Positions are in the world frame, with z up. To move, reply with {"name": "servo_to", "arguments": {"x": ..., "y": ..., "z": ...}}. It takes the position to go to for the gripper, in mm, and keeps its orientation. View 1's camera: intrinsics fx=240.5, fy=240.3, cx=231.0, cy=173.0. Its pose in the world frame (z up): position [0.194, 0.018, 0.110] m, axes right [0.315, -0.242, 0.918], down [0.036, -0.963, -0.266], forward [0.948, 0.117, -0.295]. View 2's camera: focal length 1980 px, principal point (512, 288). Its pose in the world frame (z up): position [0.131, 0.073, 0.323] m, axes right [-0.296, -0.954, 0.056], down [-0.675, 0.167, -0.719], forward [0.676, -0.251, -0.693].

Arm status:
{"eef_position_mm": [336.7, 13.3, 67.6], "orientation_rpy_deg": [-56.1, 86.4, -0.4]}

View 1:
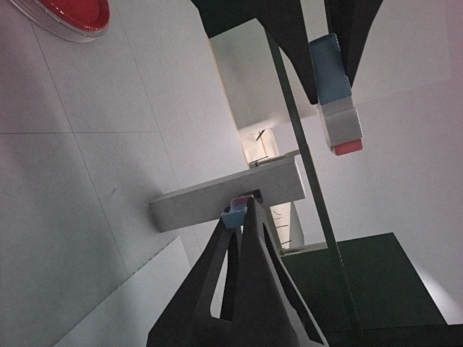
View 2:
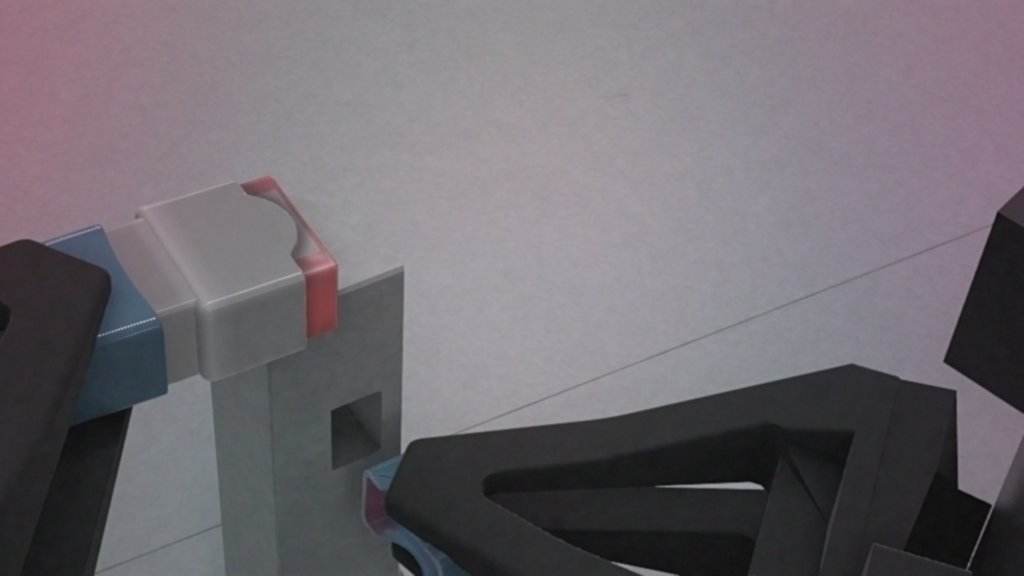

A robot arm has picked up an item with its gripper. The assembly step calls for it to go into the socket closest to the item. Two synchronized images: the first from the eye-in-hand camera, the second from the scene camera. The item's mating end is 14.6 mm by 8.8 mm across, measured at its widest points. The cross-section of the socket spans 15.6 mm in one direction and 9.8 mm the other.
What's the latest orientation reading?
[-56.1, 86.4, -0.4]
